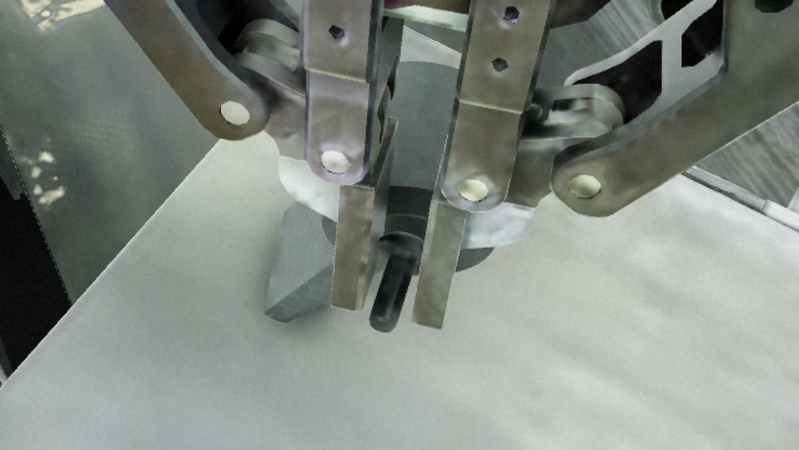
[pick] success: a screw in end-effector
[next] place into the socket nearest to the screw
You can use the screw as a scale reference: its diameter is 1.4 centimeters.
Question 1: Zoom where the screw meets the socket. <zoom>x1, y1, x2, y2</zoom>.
<zoom>240, 100, 530, 390</zoom>
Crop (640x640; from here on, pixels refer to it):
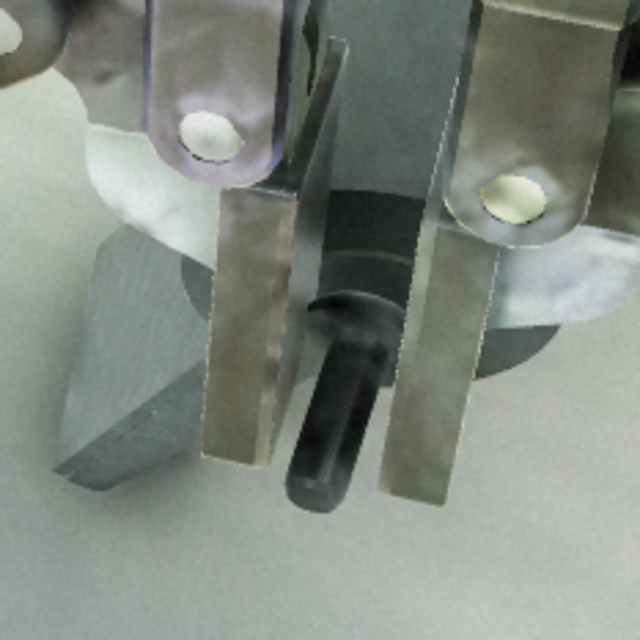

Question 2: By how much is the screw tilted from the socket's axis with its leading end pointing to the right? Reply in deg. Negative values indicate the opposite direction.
9

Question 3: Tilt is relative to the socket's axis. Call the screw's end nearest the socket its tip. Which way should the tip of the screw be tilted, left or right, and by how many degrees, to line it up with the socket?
Left, 9 degrees

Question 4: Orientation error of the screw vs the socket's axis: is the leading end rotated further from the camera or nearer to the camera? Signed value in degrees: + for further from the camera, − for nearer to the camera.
2

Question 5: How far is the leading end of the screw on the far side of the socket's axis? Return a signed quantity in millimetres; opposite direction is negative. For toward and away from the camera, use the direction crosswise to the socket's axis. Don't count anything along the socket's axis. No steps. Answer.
-11

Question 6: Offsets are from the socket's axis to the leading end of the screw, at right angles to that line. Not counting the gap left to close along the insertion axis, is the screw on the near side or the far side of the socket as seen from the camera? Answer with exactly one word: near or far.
near

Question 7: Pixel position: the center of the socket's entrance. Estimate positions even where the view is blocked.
[370, 296]

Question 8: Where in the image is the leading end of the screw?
[371, 312]

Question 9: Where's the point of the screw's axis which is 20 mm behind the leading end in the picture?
[316, 486]

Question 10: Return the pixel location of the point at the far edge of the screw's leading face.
[367, 341]

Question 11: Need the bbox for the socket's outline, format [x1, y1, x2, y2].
[295, 255, 446, 333]

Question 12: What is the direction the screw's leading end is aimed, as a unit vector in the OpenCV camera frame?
[0.26, -0.81, 0.52]

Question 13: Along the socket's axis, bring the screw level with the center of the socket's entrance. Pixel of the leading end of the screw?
[379, 243]

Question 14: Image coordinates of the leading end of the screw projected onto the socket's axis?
[362, 363]

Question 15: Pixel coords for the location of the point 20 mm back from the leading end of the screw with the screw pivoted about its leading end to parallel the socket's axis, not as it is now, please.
[348, 495]

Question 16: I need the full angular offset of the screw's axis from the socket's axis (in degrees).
9°
